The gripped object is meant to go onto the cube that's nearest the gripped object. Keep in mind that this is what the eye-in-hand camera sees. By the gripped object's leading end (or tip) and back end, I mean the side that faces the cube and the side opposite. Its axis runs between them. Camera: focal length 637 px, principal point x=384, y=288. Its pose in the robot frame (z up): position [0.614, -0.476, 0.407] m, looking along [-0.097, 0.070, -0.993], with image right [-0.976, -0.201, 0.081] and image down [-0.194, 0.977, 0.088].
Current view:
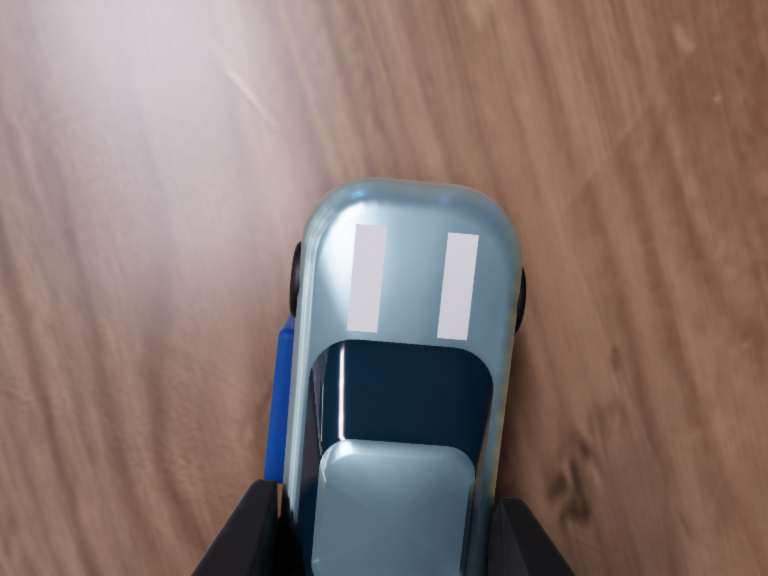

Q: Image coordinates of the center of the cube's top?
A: x=349, y=415
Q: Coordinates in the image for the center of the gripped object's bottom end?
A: x=390, y=416
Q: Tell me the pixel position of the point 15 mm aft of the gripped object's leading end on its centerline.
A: x=396, y=453
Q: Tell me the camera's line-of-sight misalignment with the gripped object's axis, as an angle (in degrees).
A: 19
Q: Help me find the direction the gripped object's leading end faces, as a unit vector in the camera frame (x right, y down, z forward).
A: [-0.04, -0.14, 0.99]
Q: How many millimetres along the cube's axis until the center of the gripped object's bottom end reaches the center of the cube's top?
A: 2.5 mm
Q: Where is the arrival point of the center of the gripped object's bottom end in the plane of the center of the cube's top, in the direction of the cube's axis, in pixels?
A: x=389, y=411
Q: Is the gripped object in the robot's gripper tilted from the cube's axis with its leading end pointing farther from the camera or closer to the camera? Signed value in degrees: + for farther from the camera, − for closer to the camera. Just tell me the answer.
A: -2
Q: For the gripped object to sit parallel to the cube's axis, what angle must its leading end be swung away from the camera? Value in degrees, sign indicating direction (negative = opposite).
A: 2
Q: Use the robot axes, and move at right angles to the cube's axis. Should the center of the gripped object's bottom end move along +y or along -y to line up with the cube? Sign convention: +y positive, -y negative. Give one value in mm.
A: 1.7
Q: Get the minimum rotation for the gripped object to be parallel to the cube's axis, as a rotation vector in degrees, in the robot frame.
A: [3, -2, 0]
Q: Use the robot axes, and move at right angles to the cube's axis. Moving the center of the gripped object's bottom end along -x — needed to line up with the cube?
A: No
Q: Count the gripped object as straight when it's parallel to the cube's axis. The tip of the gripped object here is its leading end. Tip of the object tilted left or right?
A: Right
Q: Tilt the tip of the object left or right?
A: Left
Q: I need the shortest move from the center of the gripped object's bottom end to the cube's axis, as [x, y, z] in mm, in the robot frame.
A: [6.2, 1.7, 0.0]
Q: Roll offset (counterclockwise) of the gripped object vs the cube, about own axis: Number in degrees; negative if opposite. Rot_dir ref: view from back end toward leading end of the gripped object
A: 1
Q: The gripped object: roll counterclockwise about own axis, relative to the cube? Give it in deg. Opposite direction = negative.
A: 1
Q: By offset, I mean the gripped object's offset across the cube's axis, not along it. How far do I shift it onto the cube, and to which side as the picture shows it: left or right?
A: 6.4 mm to the left
